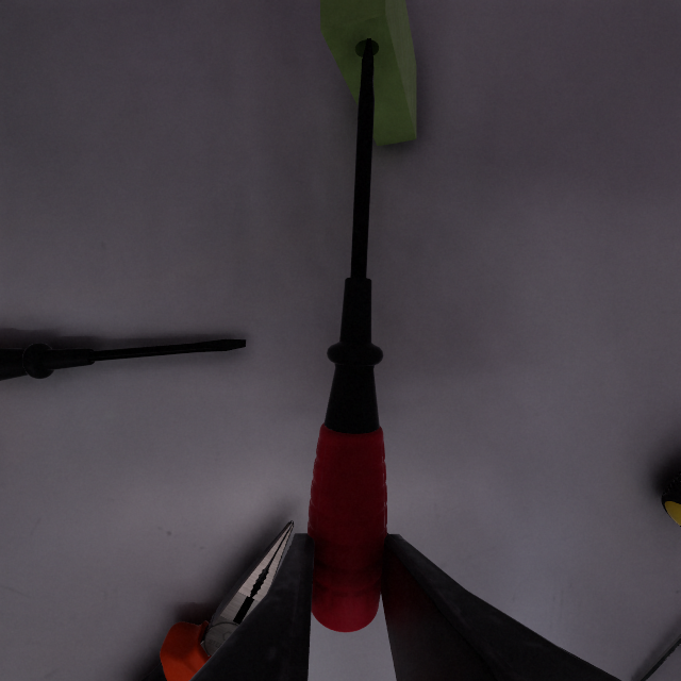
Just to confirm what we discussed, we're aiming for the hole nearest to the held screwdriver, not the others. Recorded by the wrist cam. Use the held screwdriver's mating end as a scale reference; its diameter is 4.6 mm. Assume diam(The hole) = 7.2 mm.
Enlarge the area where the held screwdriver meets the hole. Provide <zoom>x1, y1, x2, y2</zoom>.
<zoom>260, 0, 440, 180</zoom>
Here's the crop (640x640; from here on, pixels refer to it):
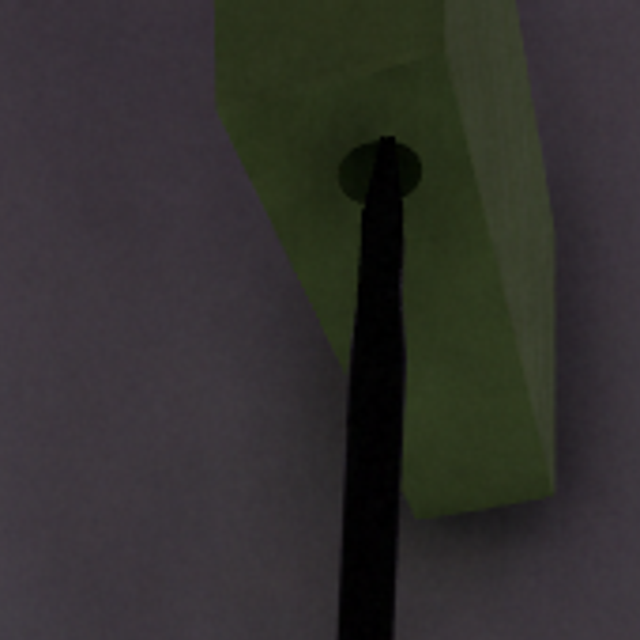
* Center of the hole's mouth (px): (379, 174)
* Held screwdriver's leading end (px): (387, 141)
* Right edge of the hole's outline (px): (422, 170)
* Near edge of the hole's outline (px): (379, 140)
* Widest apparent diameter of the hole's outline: 86 px
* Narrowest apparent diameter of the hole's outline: 64 px
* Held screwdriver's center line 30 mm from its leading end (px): (369, 536)
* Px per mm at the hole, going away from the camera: 9.0
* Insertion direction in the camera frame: [-0.02, -1.00, -0.08]
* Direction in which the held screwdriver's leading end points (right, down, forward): [0.04, -1.00, -0.05]
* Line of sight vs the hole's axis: 55°
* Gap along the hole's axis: 2.5 mm
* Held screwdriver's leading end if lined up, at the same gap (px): (380, 206)
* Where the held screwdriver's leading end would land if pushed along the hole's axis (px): (387, 107)

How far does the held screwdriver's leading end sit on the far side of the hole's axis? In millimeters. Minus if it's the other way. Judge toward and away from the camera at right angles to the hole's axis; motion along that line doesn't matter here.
-6.8

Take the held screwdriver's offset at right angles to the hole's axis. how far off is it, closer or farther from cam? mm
closer, 6.8 mm

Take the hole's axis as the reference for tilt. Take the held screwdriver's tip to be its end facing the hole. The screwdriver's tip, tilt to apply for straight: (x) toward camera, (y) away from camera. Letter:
x

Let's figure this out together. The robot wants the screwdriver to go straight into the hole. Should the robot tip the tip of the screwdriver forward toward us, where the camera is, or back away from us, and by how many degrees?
Forward toward us, 2 degrees.

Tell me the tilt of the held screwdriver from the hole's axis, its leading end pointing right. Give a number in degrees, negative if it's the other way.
3

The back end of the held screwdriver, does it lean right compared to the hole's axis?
No
